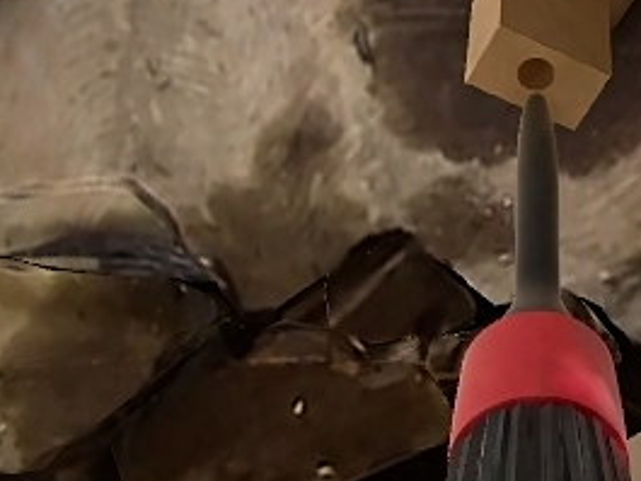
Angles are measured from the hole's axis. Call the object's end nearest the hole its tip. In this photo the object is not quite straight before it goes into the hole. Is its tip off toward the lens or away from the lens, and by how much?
Away from the lens, 12°

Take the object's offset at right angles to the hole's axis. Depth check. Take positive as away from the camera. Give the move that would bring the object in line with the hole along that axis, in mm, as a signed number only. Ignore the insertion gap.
-3

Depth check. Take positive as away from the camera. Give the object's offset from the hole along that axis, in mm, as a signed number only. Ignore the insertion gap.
+3

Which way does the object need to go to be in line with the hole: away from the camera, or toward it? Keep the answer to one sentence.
It needs to go toward the camera.
